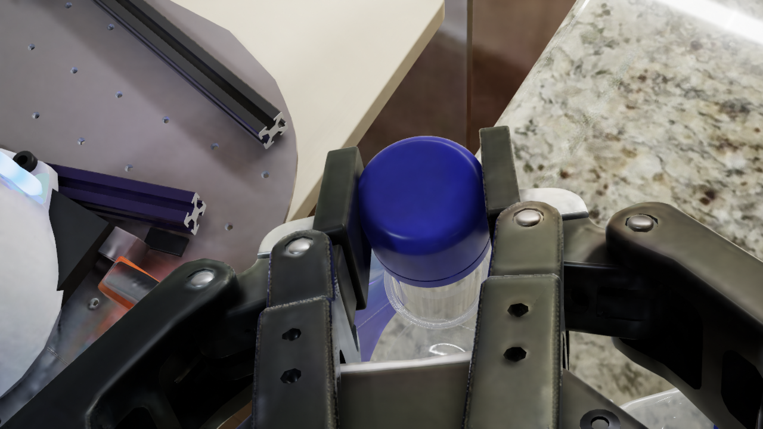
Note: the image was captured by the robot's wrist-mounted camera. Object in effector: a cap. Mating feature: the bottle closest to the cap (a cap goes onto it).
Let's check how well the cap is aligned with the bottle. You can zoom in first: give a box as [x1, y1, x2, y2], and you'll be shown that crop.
[340, 160, 520, 340]
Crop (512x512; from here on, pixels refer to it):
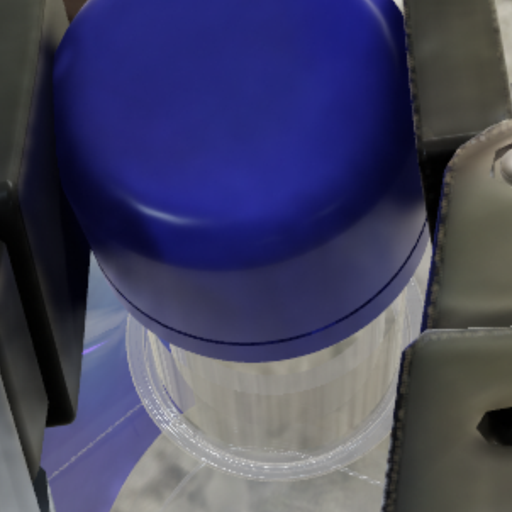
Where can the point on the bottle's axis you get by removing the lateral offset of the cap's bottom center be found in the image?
(265, 206)
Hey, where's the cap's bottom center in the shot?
(260, 204)
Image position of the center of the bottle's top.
(270, 263)
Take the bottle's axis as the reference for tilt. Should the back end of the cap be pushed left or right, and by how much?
Right, 4°
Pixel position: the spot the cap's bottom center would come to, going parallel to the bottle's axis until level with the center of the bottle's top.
(267, 260)
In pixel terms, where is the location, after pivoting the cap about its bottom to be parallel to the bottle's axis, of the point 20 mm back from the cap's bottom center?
(250, 109)
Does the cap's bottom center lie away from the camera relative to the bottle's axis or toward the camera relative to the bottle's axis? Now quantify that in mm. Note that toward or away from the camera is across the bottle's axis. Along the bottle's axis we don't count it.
Away, 0.3 mm
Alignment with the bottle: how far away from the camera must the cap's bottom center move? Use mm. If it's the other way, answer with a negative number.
-0.3
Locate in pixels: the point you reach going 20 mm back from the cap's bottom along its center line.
(228, 88)
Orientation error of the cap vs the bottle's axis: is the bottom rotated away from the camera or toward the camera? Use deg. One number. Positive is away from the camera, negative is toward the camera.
-6
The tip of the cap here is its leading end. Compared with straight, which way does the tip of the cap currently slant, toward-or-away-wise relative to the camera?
Toward the camera
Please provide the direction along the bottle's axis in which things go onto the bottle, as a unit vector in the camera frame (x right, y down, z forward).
[0.10, 0.39, 0.92]
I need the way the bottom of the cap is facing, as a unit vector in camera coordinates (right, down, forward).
[0.18, 0.47, 0.86]
